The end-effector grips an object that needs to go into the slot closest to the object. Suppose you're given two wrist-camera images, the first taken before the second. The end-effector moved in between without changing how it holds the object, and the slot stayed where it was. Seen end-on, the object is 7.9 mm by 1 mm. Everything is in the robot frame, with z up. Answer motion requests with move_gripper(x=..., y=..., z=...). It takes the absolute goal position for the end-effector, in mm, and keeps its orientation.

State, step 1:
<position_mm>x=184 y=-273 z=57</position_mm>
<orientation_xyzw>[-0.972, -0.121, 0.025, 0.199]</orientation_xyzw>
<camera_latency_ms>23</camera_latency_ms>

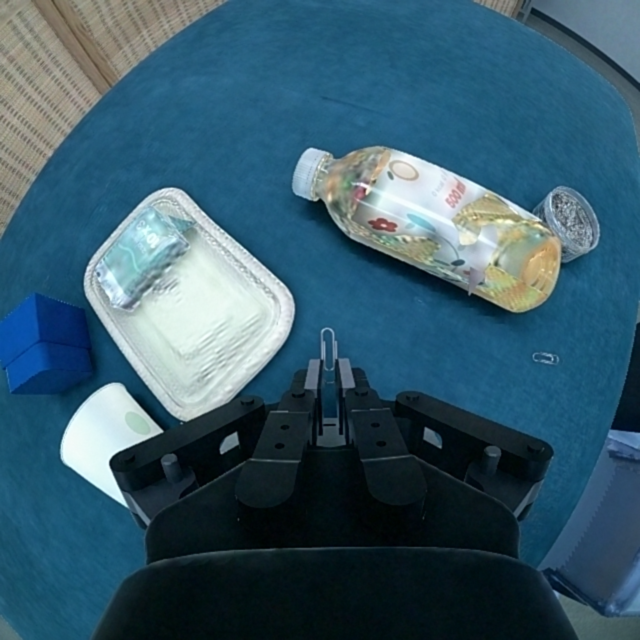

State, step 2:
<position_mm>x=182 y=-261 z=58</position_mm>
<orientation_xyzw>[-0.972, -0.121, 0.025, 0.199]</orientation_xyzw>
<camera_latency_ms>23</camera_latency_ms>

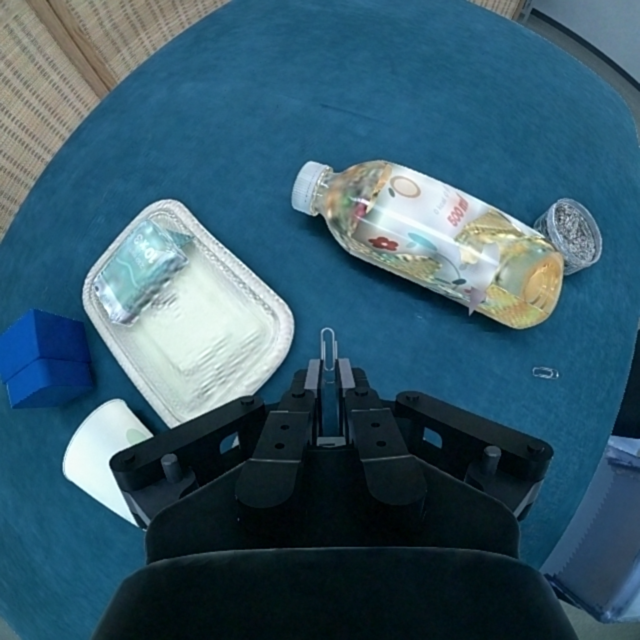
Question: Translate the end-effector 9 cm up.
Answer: move_gripper(x=182, y=-261, z=148)
